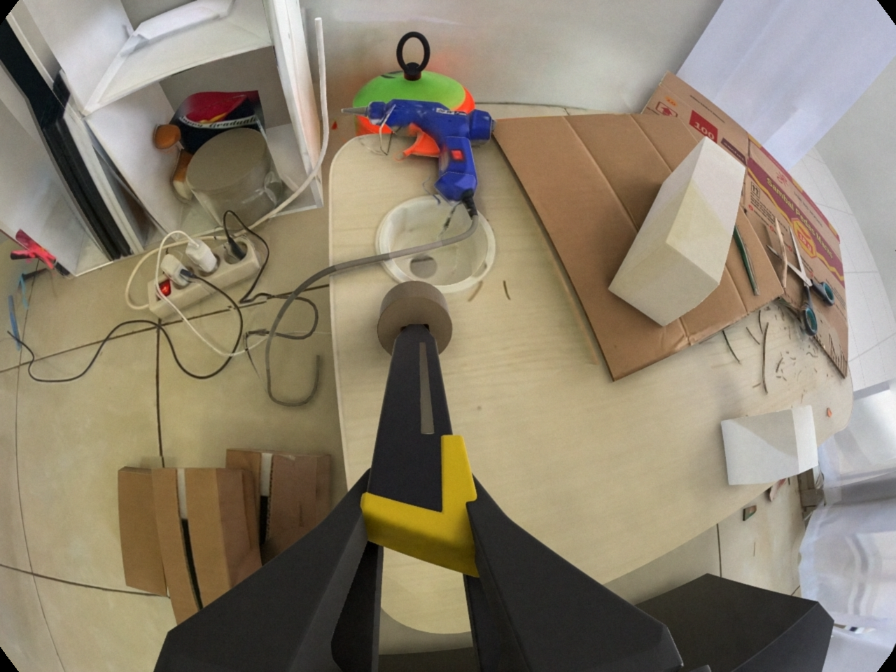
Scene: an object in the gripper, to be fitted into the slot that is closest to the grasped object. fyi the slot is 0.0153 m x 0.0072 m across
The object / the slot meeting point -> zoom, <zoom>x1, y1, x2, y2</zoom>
<zoom>360, 300, 470, 410</zoom>
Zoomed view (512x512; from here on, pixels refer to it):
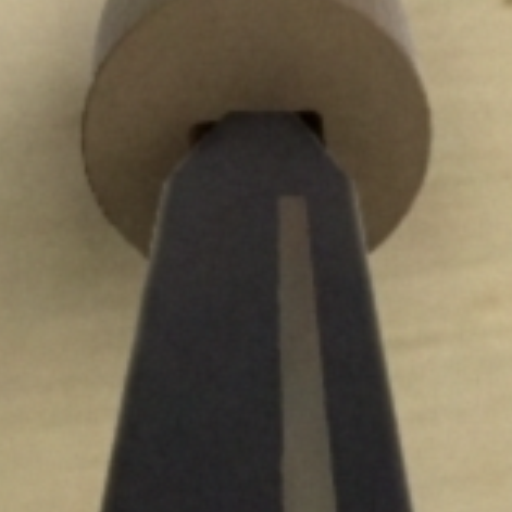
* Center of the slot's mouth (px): [257, 144]
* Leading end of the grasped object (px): [260, 121]
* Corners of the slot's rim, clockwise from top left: [185, 123], [321, 108], [327, 165], [194, 180]
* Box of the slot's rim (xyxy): [185, 108, 327, 180]
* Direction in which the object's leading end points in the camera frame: [-0.08, -0.37, 0.92]
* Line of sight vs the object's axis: 20.5 degrees
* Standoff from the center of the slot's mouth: 1.4 mm
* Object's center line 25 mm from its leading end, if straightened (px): [265, 232]
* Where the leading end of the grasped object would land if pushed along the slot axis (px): [260, 115]
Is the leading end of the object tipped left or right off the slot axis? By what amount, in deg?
1.1 degrees right
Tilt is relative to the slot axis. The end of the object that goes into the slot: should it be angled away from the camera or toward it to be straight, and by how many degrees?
Toward the camera, 5.4°
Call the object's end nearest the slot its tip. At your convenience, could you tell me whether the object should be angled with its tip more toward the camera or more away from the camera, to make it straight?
Toward
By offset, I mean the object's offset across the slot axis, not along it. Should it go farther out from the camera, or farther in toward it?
Farther out from the camera, 3.6 mm.
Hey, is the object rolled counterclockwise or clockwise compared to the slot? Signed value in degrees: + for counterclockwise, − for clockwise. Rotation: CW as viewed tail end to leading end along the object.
-7.0
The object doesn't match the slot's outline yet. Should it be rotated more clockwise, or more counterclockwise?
It should be rotated more counterclockwise.
